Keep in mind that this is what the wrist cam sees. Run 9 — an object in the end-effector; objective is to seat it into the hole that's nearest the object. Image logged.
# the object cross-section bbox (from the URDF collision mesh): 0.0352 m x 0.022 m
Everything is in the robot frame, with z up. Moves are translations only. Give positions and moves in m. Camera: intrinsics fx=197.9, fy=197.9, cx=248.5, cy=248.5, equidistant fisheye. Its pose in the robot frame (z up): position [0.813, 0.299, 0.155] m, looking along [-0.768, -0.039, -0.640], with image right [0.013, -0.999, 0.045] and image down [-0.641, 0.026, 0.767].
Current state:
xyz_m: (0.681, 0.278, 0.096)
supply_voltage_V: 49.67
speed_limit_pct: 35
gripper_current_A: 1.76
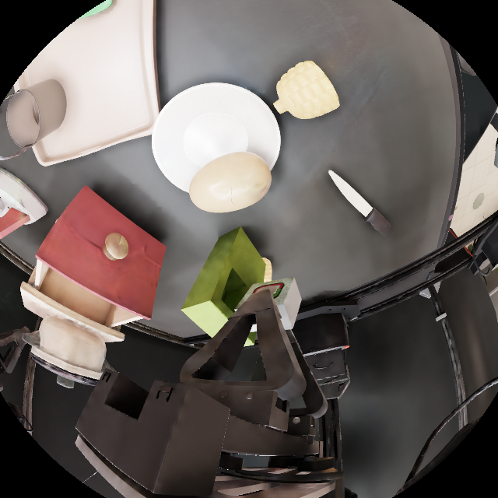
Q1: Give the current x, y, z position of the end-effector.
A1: (0.681, 0.278, 0.096)
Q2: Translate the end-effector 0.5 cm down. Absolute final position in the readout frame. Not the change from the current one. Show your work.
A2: Now at (0.681, 0.278, 0.096)
Move by (0.000, 0.000, -0.005)
x: 0.681 + 0.000 = 0.681
y: 0.278 + 0.000 = 0.278
z: 0.096 - 0.005 = 0.091
Answer: (0.681, 0.278, 0.091)
